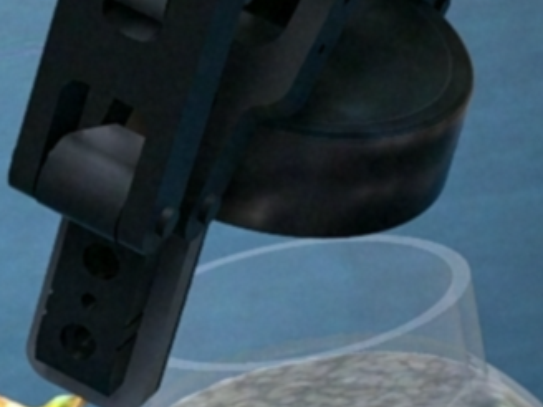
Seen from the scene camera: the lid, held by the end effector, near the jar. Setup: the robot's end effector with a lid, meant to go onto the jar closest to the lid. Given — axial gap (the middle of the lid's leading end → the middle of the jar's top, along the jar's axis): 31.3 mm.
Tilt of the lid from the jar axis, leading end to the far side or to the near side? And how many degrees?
16 deg to the far side
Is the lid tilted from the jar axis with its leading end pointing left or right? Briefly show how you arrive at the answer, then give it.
Leading end at [256, 128]
10 mm back along its center line: [270, 78]
If it were straight, that would be at [246, 72]
The difference has a component of 23.2 px right
At about 6.02 px/mm, that's 23.2 / 6.02 = 3.9 mm
Its tail end leans asin(3.9 / 10) = 23° that way, so its leading end points left
Answer: left
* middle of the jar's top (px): [293, 300]
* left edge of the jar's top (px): [117, 332]
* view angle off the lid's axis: 60 deg
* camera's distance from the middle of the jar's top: 67.3 cm
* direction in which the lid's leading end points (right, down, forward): [-0.21, 0.81, 0.54]
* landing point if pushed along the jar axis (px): [289, 301]
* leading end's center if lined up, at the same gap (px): [261, 127]
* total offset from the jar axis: 0.8 mm
